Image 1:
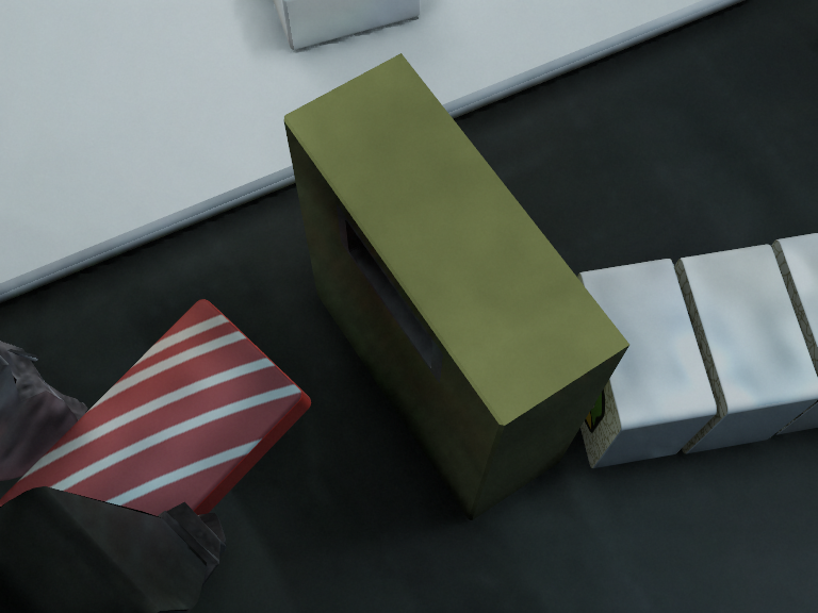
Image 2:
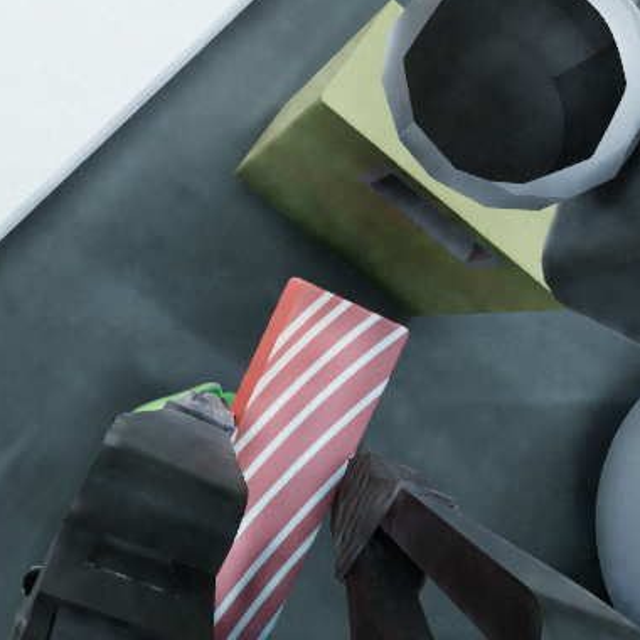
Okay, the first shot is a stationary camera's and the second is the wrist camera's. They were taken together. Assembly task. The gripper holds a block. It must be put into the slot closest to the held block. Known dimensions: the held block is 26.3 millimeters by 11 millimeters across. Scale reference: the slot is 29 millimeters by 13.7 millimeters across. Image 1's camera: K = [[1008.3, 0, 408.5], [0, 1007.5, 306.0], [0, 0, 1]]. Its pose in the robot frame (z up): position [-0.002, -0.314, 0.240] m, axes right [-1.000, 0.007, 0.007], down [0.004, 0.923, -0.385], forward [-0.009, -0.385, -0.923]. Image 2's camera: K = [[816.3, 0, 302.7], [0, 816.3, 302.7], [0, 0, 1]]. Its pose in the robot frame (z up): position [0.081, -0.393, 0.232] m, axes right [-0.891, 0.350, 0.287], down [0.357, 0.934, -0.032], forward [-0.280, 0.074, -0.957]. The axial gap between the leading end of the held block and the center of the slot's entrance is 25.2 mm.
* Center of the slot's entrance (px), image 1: (388, 294)
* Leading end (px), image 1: (259, 349)
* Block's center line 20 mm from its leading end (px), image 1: (180, 430)
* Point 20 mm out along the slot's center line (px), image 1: (294, 350)
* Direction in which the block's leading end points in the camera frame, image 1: [0.69, -0.72, 0.12]
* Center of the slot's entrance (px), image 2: (430, 220)
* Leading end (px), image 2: (351, 302)
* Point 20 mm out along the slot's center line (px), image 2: (380, 293)
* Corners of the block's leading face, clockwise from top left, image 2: (290, 274), (304, 280), (412, 330), (392, 321)
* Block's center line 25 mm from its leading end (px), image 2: (301, 408)
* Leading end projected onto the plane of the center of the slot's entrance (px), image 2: (414, 209)
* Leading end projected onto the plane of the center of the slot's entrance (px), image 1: (376, 280)

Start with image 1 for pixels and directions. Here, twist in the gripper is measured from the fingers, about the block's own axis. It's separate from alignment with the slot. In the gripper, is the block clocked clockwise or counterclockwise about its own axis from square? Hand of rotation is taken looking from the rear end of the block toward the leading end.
Clockwise

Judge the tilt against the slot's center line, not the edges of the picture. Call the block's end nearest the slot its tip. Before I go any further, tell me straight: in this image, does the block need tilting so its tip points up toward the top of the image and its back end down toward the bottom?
No

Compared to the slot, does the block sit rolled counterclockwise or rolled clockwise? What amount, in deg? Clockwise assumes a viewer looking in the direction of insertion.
4° clockwise

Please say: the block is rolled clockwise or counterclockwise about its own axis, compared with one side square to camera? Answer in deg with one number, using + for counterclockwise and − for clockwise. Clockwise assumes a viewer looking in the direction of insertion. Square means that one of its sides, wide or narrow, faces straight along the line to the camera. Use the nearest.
16

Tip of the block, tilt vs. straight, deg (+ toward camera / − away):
5°

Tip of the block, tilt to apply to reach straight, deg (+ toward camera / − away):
-5°

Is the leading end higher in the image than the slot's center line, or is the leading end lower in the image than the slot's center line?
Higher

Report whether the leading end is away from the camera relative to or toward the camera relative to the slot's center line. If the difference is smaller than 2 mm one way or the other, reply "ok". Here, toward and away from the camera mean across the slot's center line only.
Away

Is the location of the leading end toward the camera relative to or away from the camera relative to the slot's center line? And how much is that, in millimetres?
3 mm away

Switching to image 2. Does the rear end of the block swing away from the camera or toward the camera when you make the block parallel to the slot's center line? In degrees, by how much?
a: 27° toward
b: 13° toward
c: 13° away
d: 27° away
b
